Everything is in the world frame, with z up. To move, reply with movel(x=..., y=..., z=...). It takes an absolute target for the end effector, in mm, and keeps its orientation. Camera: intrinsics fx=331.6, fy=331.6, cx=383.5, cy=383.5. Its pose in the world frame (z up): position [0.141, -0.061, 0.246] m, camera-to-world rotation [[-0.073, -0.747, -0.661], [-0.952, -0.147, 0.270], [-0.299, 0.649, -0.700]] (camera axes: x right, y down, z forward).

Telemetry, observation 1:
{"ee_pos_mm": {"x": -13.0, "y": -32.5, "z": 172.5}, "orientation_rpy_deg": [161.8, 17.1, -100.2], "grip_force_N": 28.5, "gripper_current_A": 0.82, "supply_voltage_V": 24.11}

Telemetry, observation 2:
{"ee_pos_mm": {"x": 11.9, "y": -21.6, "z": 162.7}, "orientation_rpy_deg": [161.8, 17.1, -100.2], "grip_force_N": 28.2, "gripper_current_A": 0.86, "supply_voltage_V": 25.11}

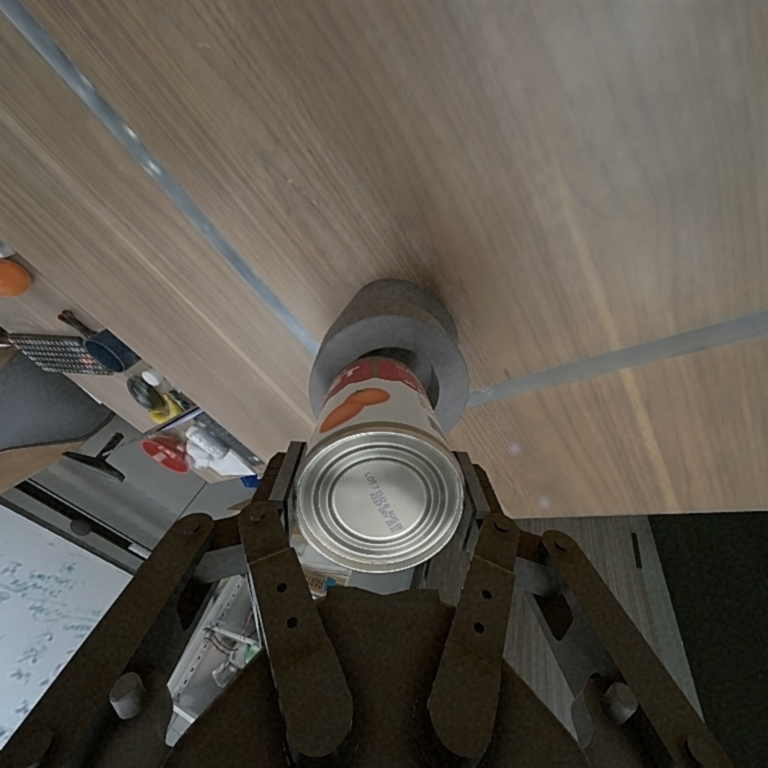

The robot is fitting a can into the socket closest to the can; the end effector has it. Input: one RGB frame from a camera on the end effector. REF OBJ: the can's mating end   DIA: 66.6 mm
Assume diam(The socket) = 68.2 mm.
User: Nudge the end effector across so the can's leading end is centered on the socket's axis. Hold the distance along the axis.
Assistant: movel(x=15.4, y=-30.2, z=158.2)
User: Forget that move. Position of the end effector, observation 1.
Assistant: {"x": -13.0, "y": -32.5, "z": 172.5}
